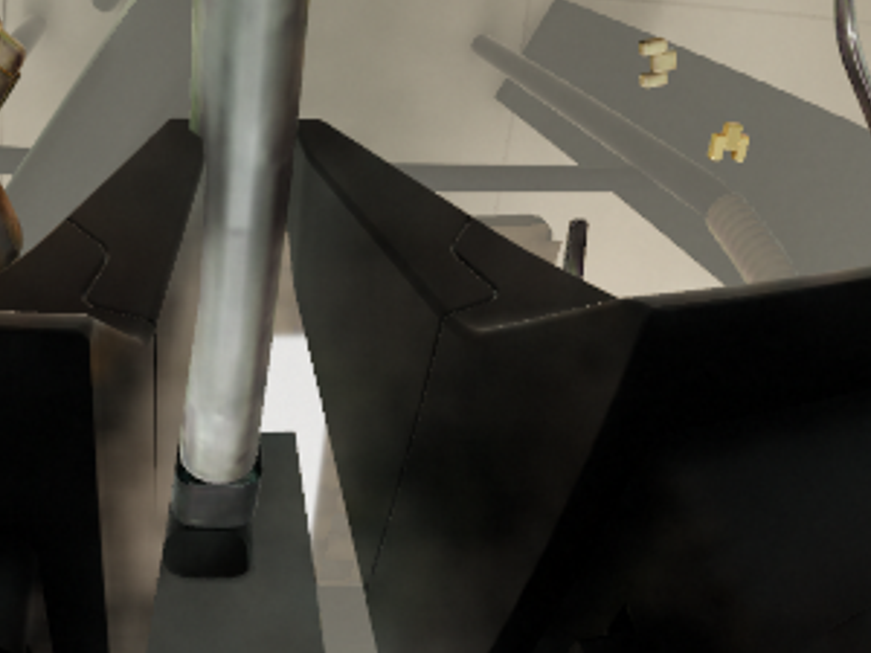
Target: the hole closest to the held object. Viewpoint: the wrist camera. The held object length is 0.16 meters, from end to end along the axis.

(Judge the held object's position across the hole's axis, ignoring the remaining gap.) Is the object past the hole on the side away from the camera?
No

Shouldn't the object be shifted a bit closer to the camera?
No

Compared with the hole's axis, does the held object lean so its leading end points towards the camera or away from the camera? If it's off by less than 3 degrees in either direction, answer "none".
none

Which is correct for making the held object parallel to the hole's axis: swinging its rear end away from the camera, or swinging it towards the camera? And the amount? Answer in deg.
1 degree towards
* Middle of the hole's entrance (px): (207, 541)
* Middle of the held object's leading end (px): (214, 498)
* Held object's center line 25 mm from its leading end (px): (221, 414)
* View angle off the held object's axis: 33 degrees
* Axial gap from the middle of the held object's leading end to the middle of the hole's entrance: 21.0 mm
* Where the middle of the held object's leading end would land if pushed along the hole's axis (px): (207, 551)
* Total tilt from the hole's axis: 2 degrees
